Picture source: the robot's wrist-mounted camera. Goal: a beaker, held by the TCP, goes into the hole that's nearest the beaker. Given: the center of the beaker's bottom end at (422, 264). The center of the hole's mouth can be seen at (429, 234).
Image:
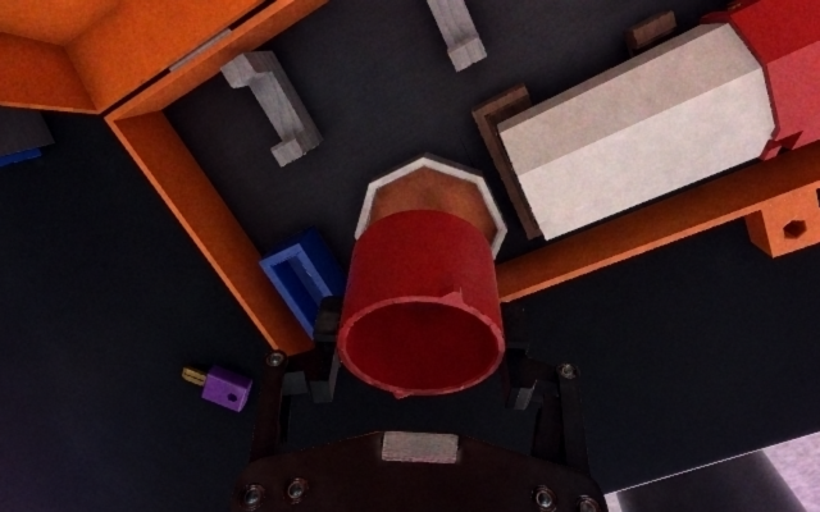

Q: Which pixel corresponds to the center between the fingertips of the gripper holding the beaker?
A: (420, 322)

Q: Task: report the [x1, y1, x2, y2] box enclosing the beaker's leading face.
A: [352, 209, 492, 309]

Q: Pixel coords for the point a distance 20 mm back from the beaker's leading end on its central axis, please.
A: (421, 302)

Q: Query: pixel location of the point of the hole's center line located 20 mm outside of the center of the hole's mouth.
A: (425, 252)

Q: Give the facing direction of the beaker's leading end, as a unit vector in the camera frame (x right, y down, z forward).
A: [0.03, -0.69, 0.72]

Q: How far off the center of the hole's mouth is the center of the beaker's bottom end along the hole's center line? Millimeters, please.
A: 32.7 mm

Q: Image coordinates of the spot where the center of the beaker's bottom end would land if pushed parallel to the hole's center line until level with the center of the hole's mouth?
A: (429, 233)

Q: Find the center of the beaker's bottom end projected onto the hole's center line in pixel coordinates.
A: (422, 265)

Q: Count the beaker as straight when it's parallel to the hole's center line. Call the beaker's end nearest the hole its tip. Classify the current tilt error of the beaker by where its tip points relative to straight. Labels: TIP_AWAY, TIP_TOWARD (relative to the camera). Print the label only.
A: TIP_TOWARD

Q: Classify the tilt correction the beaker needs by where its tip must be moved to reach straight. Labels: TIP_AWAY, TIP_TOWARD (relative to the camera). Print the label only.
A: TIP_AWAY

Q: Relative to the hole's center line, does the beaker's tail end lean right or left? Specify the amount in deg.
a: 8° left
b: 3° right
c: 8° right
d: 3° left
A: c

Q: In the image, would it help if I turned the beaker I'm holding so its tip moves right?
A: Yes
